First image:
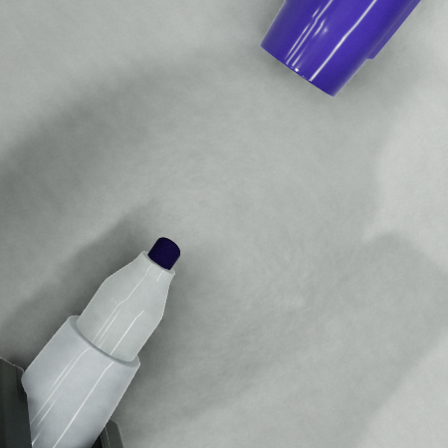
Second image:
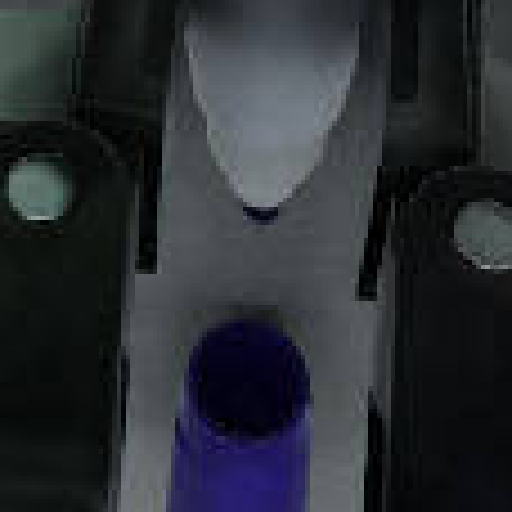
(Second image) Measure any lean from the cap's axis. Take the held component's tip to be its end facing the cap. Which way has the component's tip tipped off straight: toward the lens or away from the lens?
Away from the lens, by 2°.
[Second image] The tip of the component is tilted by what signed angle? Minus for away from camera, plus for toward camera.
-2°
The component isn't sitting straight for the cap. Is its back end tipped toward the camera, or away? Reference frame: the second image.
Toward
